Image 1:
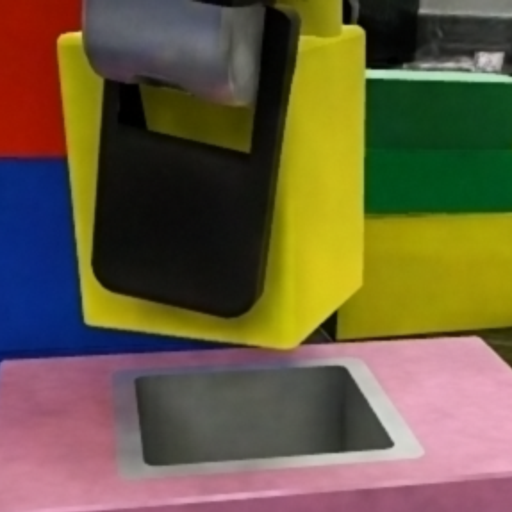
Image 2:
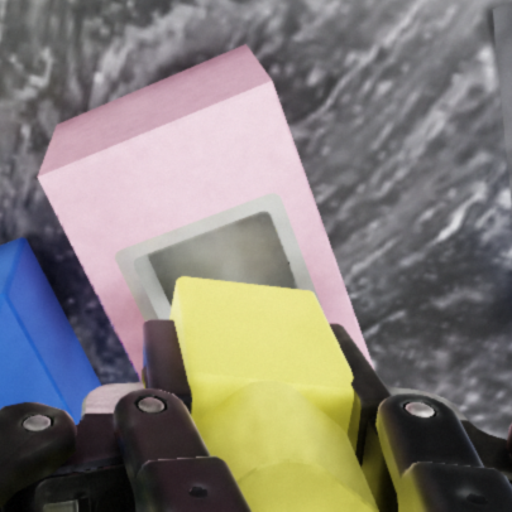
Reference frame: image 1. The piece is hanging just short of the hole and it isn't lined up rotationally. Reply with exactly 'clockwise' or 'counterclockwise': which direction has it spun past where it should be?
clockwise
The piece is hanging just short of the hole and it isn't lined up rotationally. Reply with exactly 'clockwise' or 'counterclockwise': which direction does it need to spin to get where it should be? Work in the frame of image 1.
counterclockwise
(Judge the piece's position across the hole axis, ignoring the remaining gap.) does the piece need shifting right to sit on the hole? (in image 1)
yes
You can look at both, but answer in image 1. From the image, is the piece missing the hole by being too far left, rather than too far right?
Yes
